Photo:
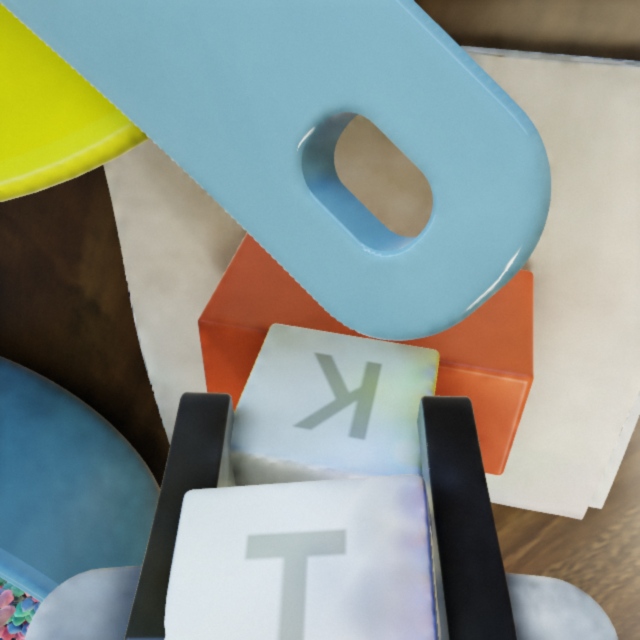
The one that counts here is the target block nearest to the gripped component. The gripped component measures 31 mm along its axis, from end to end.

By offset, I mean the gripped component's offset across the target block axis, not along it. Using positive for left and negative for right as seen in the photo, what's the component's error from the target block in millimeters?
-1.1 mm

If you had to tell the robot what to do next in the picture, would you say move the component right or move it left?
I'd say move it left.

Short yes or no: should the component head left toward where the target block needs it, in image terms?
Yes

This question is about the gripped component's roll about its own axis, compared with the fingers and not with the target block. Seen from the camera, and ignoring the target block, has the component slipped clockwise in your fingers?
No

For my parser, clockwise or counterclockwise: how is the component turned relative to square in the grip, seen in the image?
counterclockwise

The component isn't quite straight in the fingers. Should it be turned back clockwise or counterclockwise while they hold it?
It should be turned back clockwise, 10 degrees.

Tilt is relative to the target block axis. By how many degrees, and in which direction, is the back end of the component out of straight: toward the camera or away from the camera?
5°, away from the camera

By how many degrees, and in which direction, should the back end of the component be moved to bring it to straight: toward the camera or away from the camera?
5°, toward the camera

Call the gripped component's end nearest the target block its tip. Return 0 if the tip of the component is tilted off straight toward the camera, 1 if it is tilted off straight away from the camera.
0

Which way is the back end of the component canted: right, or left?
It's canted right.

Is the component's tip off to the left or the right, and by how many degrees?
The left, 12°

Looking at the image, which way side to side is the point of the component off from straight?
Left

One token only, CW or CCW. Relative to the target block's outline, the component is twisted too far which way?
CCW

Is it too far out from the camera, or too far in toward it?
Too far in toward the camera, 11.4 mm.

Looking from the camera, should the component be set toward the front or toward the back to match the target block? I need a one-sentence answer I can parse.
It should be set toward the back.

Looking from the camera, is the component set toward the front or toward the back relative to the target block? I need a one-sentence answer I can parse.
It is set toward the front.
